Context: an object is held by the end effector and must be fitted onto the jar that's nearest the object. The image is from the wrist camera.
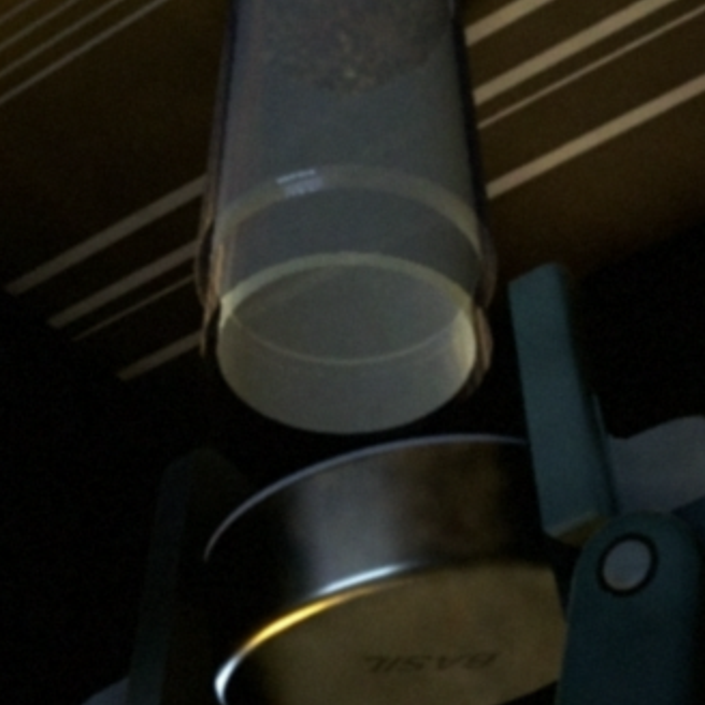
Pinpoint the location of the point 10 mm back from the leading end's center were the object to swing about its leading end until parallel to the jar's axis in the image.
[405, 620]
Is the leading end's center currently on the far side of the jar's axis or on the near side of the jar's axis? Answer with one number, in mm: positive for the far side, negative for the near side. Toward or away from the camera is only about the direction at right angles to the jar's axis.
-6.7
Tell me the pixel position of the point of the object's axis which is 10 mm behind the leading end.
[419, 624]
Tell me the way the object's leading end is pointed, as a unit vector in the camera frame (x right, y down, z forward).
[-0.18, -0.70, 0.69]
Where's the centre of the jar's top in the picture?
[346, 287]
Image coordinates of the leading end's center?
[401, 534]
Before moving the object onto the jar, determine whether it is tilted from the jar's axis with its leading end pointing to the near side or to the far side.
Near side
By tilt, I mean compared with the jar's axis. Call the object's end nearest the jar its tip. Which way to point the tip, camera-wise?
Away from the camera.
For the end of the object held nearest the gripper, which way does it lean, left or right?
right
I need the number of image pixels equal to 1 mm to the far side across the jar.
4.8
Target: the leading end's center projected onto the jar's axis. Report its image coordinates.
[348, 568]
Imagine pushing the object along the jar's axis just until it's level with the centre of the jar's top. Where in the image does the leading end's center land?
[389, 253]
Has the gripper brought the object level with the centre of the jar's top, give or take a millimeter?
No
